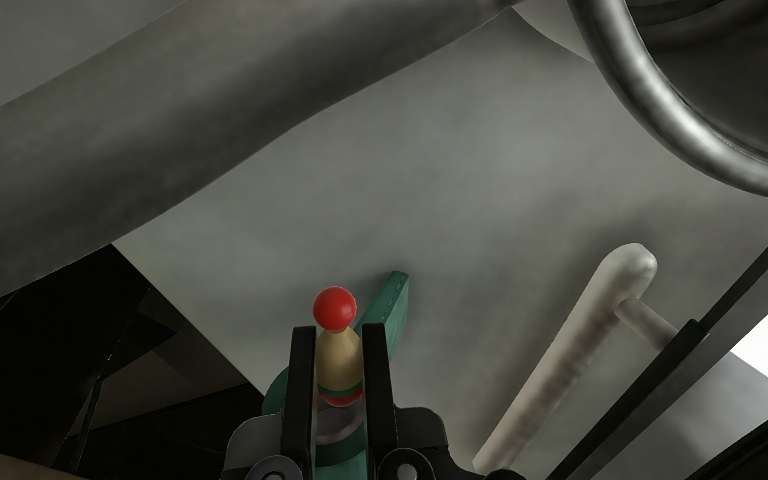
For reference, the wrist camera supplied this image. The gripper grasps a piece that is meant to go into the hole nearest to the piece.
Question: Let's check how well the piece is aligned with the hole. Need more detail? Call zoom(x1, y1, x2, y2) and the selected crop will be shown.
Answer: zoom(180, 230, 410, 460)
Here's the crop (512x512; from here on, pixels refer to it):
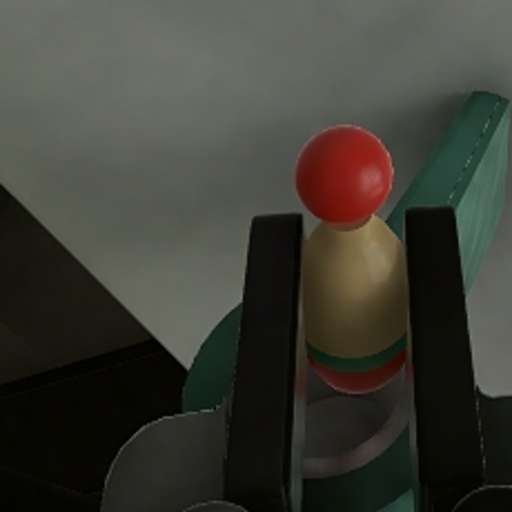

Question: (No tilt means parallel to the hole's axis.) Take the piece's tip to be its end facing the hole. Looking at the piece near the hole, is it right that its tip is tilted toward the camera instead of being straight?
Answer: Yes

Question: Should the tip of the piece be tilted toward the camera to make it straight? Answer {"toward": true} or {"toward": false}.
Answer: {"toward": false}
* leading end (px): [360, 356]
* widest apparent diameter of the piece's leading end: 94 px
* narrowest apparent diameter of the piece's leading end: 80 px
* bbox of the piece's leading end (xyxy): [314, 317, 407, 398]
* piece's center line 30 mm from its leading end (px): [346, 205]
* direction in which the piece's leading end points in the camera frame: [0.00, 0.83, 0.56]
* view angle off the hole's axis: 32°
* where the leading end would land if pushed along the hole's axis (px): [362, 375]
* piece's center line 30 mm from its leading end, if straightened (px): [346, 212]
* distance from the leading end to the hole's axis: 5.5 mm
